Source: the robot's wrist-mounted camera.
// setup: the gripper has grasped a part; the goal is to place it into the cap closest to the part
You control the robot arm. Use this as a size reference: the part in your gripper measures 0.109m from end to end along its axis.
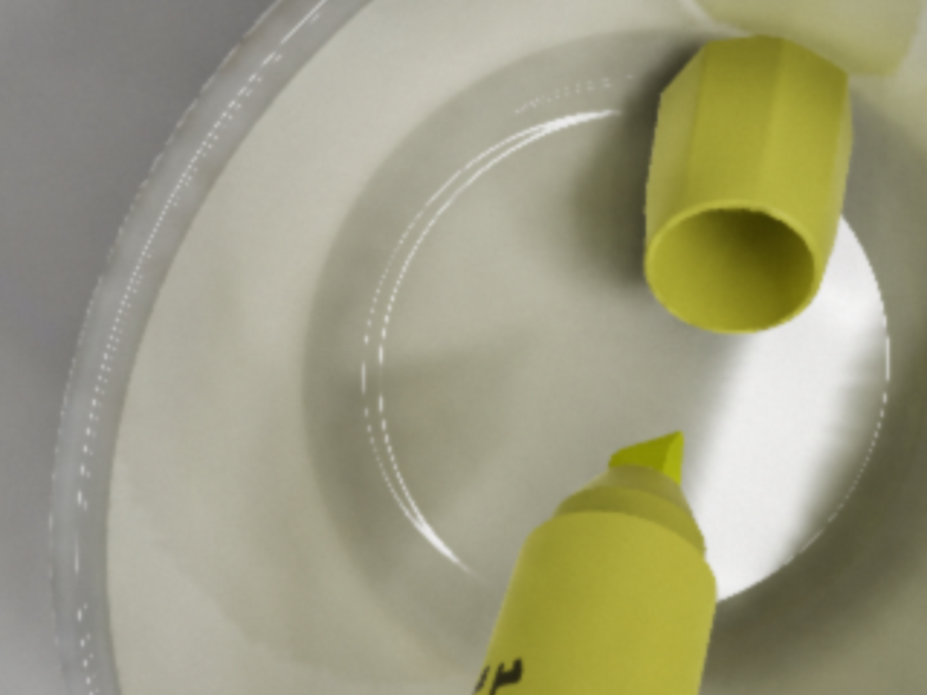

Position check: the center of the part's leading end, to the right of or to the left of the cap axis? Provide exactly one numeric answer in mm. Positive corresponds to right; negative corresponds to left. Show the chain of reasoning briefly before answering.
Leading end at [660, 435], cap at [732, 271]
Gap along the axis ≈ 21.2 mm
Pushed straight in, it lands at [691, 266]
Its miss has a component of 41.6 px left
Scale that way ≈ 11.1 px/mm
Offset = 41.6 / 11.1 = 3.7 mm
So: -3.7

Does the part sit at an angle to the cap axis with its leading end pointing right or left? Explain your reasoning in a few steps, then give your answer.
Leading end at [660, 435]
20 mm back along its center line: [612, 618]
If it were straight, that would be at [627, 624]
The difference has a component of 15.3 px left
At about 13.03 px/mm, that's 15.3 / 13.03 = 1.2 mm
Its tail end leans asin(1.2 / 20) = 3° that way, so its leading end points right
So: right
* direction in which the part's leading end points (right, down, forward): [0.29, -0.77, 0.56]
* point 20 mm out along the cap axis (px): [707, 431]
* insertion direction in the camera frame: [0.23, -0.80, 0.56]
